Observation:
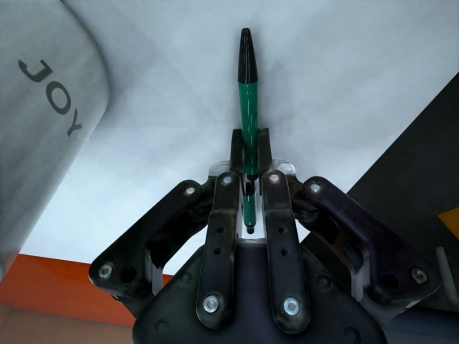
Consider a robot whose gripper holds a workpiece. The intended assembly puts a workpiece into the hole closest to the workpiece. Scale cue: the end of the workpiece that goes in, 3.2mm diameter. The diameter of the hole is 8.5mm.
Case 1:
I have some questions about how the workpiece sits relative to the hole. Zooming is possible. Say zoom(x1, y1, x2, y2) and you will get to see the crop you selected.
zoom(220, 140, 320, 240)
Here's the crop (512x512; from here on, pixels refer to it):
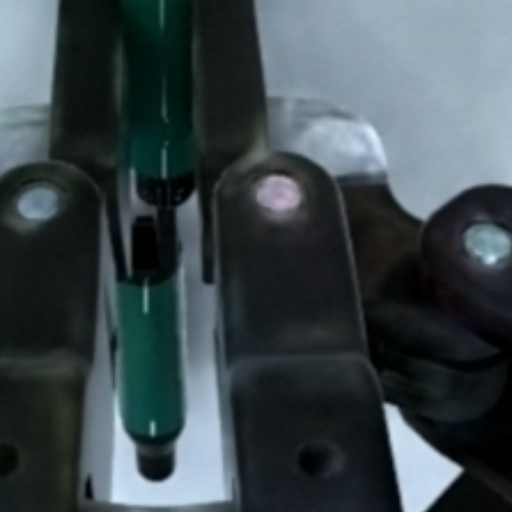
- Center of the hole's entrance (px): [144, 248]
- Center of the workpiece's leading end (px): [168, 259]
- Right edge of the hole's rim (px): [173, 247]
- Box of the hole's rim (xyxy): [115, 227, 173, 269]
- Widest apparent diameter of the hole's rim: 58 px
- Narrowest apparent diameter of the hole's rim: 41 px
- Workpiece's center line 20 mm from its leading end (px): [164, 163]
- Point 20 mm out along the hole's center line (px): [138, 146]
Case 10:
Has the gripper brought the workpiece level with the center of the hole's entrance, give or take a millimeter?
Yes
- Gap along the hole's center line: 0.6 mm
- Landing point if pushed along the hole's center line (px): [168, 262]
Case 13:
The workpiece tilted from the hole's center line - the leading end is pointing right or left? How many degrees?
0 degrees
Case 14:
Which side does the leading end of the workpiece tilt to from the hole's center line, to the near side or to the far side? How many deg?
4 degrees to the far side
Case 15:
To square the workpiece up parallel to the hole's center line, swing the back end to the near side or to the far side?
Far side
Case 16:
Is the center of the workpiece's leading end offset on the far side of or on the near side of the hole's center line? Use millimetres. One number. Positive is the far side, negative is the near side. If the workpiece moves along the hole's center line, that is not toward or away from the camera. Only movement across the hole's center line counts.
-3.1
